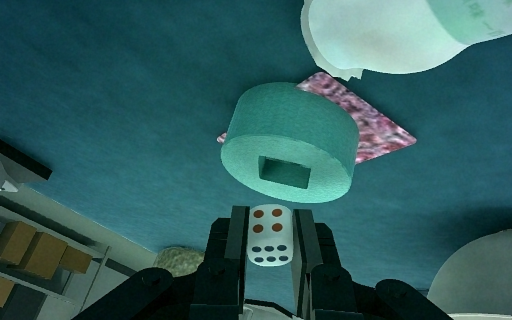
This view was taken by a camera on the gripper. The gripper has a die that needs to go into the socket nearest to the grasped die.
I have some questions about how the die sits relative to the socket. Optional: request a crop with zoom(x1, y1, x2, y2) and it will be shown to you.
zoom(180, 110, 340, 270)
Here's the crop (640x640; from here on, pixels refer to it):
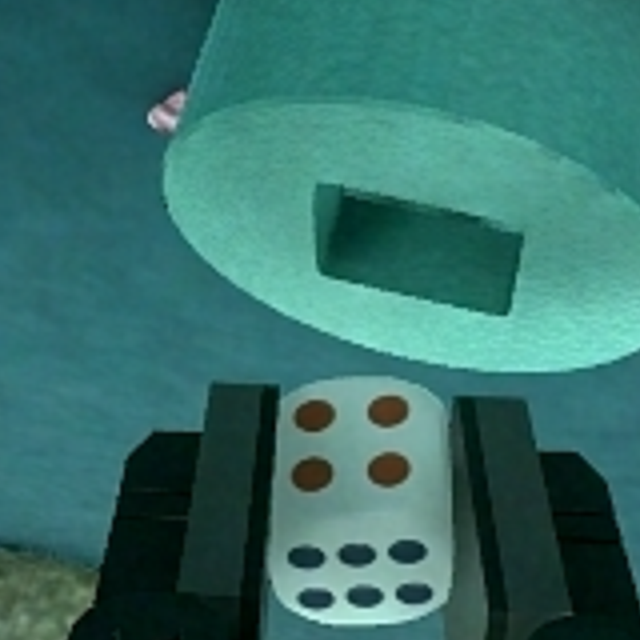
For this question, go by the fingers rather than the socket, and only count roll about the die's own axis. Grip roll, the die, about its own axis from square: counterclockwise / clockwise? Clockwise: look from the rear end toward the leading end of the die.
counterclockwise
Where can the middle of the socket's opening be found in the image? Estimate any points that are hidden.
(414, 252)
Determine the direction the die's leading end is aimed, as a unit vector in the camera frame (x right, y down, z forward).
[0.06, -0.68, 0.73]
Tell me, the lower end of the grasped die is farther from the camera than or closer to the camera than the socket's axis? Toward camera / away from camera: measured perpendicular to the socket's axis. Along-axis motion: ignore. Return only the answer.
closer
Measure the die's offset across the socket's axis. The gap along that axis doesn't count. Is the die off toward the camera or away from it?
toward
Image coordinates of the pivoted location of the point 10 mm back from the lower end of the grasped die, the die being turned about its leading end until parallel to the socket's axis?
(339, 521)
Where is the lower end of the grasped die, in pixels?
(364, 429)
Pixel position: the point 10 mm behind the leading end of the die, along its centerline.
(361, 508)
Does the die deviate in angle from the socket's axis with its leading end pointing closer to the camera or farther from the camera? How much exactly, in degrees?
20° farther
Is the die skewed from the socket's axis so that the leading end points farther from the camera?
yes
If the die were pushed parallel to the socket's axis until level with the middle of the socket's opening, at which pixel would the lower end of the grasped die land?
(414, 241)
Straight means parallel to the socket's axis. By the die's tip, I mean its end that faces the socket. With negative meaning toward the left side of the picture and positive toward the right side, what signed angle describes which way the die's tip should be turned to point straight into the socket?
+10°
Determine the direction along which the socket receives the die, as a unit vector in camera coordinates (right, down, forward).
[0.26, -0.85, 0.46]
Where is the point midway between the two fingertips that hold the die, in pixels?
(362, 511)
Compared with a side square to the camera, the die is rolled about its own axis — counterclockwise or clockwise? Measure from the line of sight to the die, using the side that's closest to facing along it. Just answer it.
counterclockwise
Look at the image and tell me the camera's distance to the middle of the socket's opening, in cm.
19.4 cm
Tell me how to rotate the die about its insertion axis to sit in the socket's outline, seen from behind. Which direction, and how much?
Clockwise, 9 degrees
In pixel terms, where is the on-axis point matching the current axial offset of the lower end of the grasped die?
(365, 438)
